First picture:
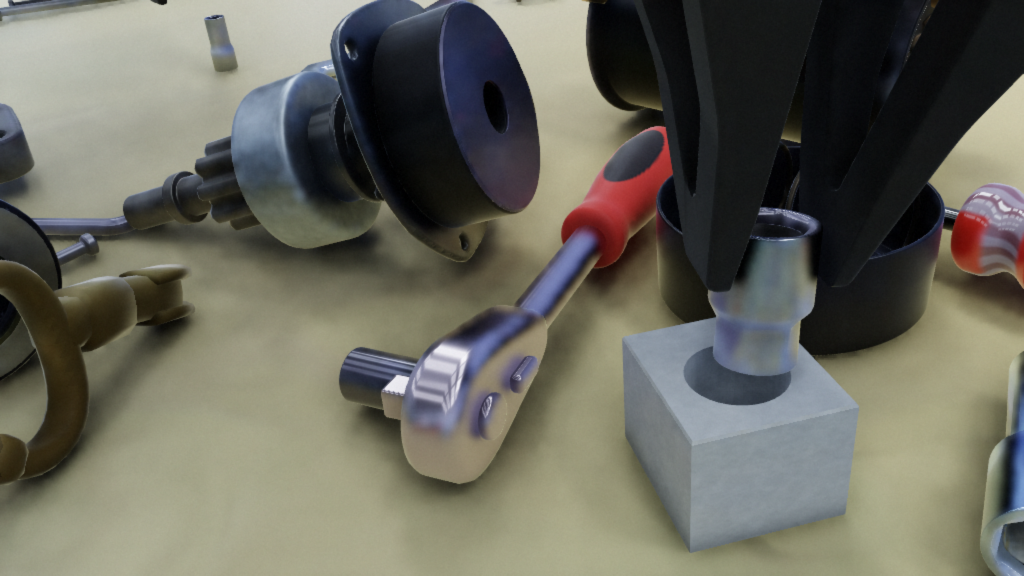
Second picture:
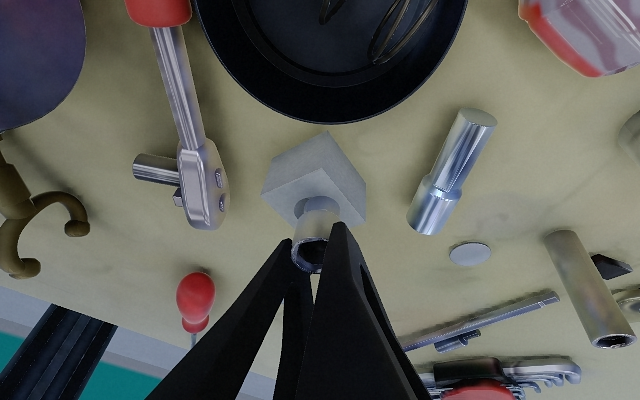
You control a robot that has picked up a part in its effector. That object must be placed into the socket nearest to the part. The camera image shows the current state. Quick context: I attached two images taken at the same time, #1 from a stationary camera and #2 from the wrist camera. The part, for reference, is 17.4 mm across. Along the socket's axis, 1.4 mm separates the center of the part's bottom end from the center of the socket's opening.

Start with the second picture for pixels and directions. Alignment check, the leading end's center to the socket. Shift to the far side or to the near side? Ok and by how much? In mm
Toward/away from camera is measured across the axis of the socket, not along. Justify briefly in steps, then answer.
The second picture: leading end at [322, 210], socket at [316, 212]
The first picture: leading end at [754, 357], socket at [736, 373]
Let g be the gap along the axis, d the offset away from the second picture's camera, and s the offset to the right in the second picture
s ≈ 2.2 mm
In the second picture it looks -1.4 mm out along the axis: 0.75 g + 0.67 d - 0.01 s = -1.4
In the first picture it looks 2.9 mm out along the axis: 0.81 g - 0.57 d - 0.12 s = 2.9
Solving: g = 1.4 mm, d = -3.6 mm
=> far side, 3.6 mm

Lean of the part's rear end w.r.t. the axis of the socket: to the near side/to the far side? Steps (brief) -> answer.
If it were straight, the part would be seen about 48° from end-on
It's seen about 38° from end-on
Its rear end leans 48 - 38 = 10° to the near side, so its leading end points to the far side
=> near side

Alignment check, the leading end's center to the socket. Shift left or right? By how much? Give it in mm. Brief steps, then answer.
Leading end at [322, 210], socket at [316, 212]
Gap along the axis ≈ 1.4 mm
Pushed straight in, it lands at [322, 207]
Its miss has a component of 5.6 px right
Scale that way ≈ 2.53 px/mm
Offset = 5.6 / 2.53 = 2.2 mm
=> left, 2.2 mm
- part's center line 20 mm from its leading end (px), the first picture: [765, 249]
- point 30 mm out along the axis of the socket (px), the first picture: [743, 217]
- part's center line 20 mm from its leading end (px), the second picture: [317, 246]
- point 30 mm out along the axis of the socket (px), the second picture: [306, 279]
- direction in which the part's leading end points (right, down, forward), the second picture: [0.08, -0.59, 0.80]
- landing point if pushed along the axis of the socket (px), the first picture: [754, 364]
